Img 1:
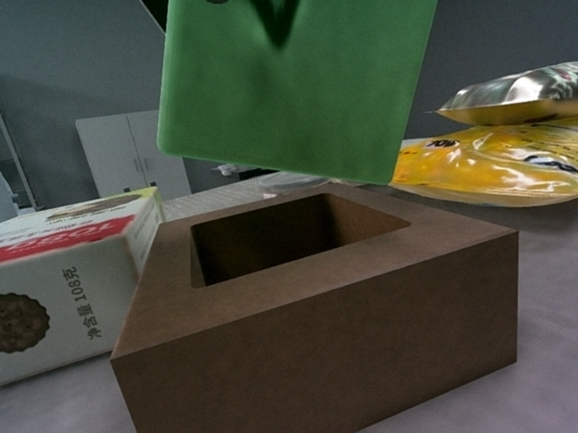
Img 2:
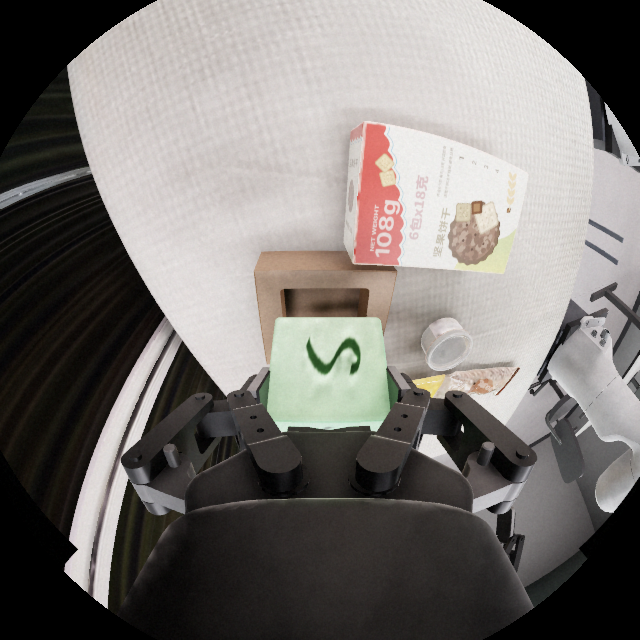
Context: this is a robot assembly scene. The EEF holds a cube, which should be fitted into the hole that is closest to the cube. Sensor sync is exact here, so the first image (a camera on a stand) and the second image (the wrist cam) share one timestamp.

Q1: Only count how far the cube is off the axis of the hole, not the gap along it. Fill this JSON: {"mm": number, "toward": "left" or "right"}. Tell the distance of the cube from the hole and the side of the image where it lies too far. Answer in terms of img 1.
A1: {"mm": 3.2, "toward": "left"}

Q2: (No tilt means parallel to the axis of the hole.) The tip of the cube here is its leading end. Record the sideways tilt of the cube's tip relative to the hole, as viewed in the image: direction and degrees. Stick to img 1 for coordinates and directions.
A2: Left, 20°

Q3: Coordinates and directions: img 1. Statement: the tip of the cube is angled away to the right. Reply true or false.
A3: false
